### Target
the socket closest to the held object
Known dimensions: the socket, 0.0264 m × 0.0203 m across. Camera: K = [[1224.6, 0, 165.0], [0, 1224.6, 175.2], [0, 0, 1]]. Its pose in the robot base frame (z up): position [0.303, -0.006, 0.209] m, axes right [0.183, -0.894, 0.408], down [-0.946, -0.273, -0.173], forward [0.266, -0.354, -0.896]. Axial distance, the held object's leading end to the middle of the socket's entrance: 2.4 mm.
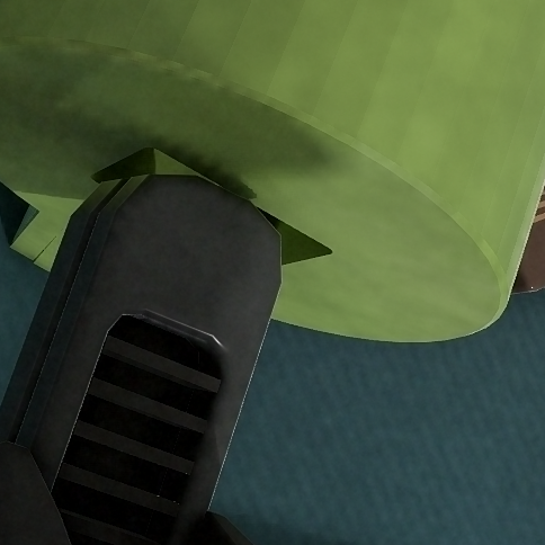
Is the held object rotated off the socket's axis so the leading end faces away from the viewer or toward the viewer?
Toward
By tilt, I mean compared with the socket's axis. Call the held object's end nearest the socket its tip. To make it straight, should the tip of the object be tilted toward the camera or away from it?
The tip should be tilted 7° away from the camera.
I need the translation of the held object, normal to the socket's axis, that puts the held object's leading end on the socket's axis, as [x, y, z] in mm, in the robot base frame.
[-1.4, -6.3, -10.8]
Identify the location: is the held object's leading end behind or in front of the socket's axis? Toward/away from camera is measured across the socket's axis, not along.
In front
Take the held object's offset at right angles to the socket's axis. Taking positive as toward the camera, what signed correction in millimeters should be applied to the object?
-12 mm
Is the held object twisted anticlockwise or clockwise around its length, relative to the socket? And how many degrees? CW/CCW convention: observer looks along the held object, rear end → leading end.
Clockwise, 4°
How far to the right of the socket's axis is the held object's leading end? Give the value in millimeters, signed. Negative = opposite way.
-2
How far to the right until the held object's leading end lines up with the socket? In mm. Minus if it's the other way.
2
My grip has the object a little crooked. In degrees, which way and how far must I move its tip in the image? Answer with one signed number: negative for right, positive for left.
-4°
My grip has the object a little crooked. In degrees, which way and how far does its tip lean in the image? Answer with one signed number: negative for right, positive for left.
4°
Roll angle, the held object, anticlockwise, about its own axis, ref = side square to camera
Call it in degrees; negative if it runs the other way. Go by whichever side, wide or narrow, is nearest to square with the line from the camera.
-24
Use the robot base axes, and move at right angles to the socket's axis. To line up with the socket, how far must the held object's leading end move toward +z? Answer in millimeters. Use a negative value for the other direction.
-11
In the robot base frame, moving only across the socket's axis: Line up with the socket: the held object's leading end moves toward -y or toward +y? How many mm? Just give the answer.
-y, 6 mm
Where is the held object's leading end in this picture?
(194, 190)
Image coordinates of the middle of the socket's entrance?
(207, 213)
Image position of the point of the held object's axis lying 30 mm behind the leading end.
(104, 449)
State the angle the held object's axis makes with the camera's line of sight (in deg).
77°
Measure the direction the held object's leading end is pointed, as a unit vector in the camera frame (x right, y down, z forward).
[0.33, -0.92, 0.23]
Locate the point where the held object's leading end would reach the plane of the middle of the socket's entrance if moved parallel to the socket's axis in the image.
(202, 172)
